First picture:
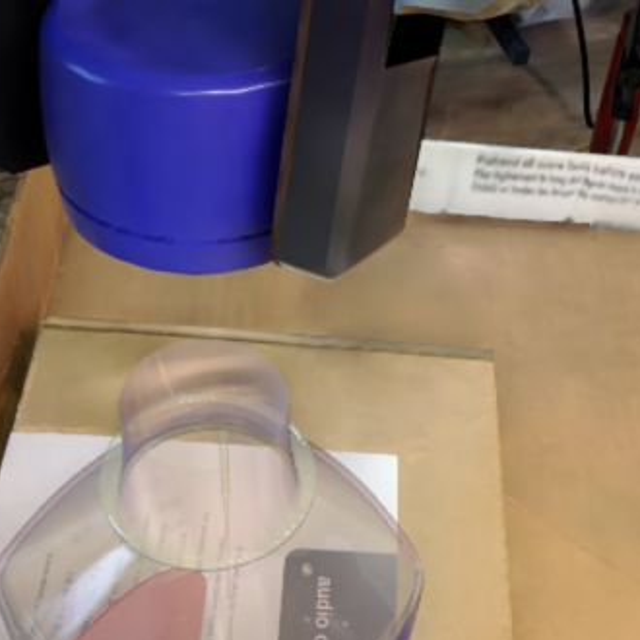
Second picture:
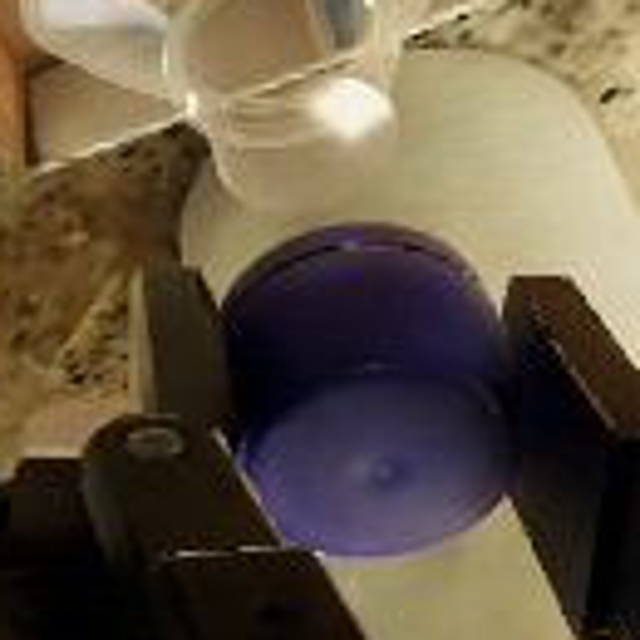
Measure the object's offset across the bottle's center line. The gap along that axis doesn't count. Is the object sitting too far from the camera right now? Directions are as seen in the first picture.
Yes
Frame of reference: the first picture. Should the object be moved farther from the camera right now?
No
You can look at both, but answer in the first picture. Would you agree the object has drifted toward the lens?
No
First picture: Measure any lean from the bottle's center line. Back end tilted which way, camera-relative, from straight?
Away from the camera.
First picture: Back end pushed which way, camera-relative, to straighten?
Toward the camera.
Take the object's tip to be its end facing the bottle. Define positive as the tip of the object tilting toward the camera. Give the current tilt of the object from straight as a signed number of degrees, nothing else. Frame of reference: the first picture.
8
